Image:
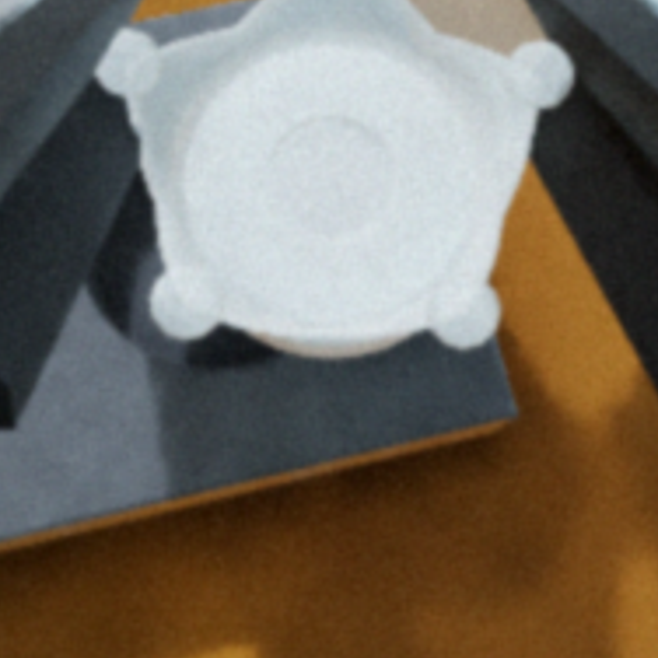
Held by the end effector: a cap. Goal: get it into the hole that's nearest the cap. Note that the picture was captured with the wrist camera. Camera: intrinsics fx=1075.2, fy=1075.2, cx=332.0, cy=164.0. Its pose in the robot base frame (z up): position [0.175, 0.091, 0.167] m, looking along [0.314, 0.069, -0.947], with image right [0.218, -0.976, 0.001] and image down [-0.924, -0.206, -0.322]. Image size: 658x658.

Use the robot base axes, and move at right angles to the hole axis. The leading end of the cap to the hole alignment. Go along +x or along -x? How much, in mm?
3.4 mm -x
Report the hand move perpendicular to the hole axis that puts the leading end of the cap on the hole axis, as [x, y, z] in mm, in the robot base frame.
[-3.4, 15.0, 0.0]
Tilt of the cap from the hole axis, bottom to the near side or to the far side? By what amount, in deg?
2 degrees to the near side
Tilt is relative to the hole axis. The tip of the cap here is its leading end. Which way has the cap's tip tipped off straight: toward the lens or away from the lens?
Toward the lens, by 2°.
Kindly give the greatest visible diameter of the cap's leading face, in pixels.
291
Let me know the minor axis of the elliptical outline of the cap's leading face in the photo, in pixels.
276
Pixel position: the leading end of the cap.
(331, 212)
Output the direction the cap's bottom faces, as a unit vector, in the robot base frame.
[-0.03, -0.01, -1.00]
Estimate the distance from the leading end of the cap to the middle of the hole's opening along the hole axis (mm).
5.7
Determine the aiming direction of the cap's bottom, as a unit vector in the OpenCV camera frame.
[0.00, 0.35, 0.94]
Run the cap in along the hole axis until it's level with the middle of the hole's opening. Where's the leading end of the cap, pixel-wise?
(331, 224)
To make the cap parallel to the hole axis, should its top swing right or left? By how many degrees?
0 degrees
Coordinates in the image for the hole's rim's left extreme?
(75, 251)
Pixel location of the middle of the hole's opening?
(218, 224)
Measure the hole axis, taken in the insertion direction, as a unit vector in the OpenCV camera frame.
[0.00, 0.32, 0.95]
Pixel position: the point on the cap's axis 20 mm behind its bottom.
(331, 158)
